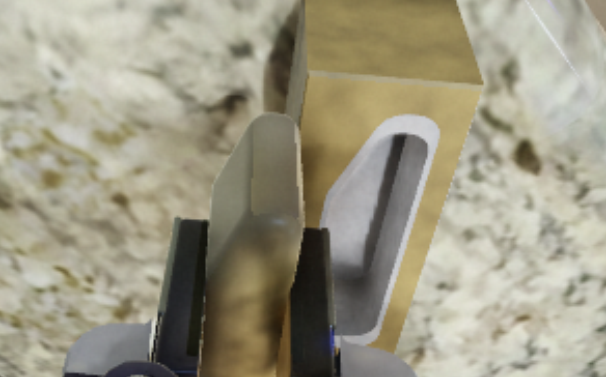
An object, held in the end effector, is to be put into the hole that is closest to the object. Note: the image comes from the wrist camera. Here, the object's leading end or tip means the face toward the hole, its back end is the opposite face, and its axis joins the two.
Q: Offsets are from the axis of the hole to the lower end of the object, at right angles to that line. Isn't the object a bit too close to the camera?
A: Yes

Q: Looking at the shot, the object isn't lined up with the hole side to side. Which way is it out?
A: Left
